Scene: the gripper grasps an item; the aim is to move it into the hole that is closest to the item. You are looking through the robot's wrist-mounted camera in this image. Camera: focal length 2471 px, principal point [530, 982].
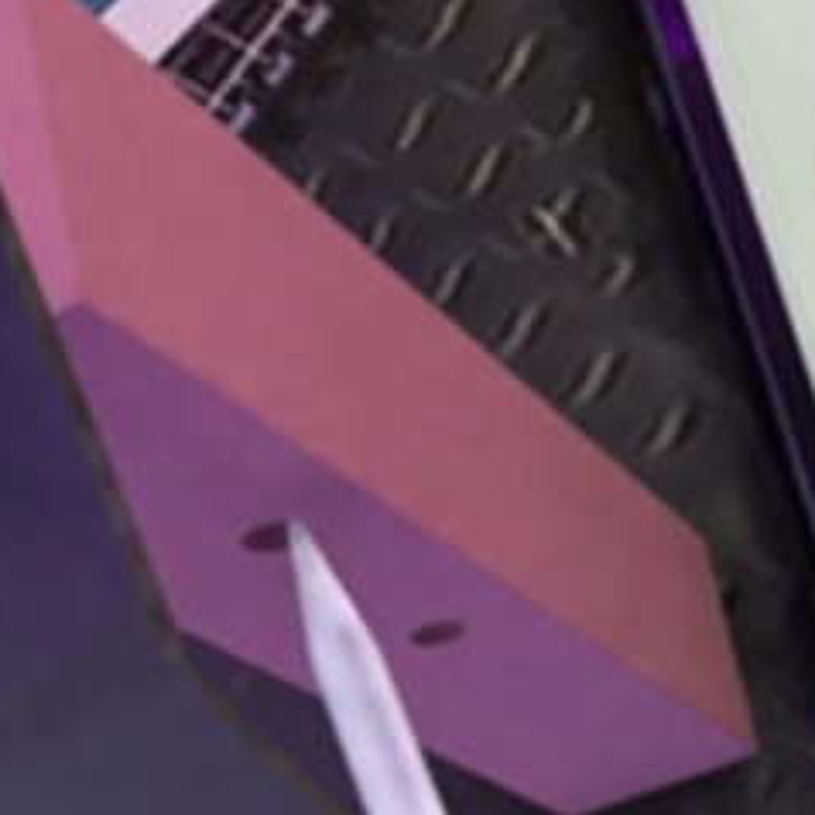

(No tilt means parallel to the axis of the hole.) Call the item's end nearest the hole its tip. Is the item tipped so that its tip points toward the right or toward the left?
Its tip points toward the left.
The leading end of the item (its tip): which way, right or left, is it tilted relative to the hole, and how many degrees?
Left, 6°
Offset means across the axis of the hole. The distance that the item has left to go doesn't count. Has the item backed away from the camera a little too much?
No
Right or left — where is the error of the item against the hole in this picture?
Right
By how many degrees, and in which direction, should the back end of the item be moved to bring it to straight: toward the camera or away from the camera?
21°, away from the camera
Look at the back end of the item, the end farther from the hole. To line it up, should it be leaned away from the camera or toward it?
Away
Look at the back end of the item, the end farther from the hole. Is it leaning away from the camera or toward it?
Toward it
